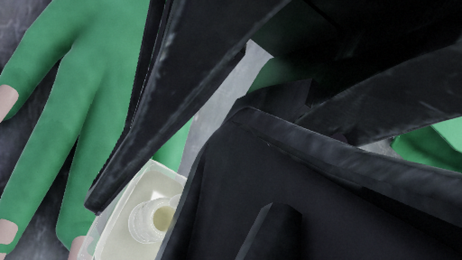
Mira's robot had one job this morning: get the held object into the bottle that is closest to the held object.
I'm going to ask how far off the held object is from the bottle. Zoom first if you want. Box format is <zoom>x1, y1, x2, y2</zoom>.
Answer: <zoom>110, 160, 210, 260</zoom>
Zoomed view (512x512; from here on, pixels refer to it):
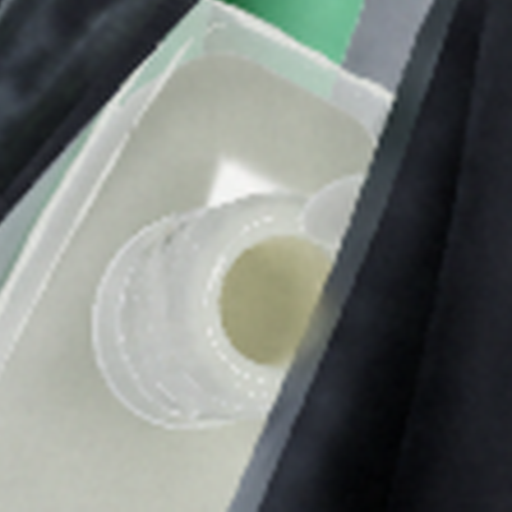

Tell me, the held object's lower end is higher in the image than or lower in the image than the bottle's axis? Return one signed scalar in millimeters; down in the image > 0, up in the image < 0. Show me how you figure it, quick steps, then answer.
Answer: Leading end at (322,212), bottle at (283,299)
Gap along the axis ≈ 8.2 mm
Pushed straight in, it lands at (265,230)
Its miss has a component of 71.6 px up in the image
Scale that way ≈ 19.44 px/mm
Offset = 71.6 / 19.44 = 3.7 mm
Answer: -3.7

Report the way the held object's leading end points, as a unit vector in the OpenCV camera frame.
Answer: [-0.52, 0.14, 0.84]

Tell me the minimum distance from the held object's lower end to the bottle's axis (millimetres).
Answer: 3.7 mm
